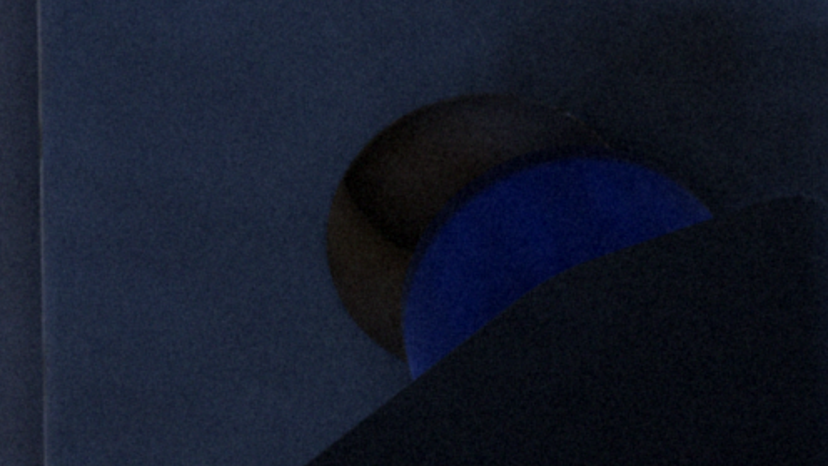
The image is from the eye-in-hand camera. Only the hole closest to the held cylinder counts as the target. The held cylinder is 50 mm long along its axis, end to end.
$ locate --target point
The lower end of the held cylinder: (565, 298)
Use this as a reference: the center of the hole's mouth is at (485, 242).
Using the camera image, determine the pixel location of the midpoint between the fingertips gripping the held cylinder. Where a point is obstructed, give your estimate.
(781, 446)
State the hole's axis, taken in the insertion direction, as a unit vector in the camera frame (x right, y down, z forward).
[-0.06, -0.34, 0.94]
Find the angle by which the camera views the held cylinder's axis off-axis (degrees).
29
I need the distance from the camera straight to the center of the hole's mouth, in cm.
8.6 cm
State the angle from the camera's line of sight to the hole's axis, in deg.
26
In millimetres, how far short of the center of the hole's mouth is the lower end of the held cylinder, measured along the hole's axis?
8.7 mm
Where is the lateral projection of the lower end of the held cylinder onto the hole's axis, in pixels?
(494, 321)
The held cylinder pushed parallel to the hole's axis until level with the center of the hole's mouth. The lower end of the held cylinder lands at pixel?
(549, 220)
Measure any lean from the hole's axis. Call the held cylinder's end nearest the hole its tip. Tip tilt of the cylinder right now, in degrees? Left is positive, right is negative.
+7°
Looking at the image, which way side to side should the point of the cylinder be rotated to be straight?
Right
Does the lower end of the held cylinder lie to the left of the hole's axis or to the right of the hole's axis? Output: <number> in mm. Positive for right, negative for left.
3.6
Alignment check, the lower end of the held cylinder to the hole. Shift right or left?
Left
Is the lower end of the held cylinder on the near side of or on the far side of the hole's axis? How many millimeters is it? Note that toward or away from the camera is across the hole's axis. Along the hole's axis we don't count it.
0.7 mm to the near side
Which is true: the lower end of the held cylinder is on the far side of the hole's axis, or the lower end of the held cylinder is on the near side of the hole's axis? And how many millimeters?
0.7 mm to the near side
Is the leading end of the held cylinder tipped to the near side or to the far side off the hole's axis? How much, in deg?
1° to the far side
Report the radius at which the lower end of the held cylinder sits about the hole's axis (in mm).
3.6
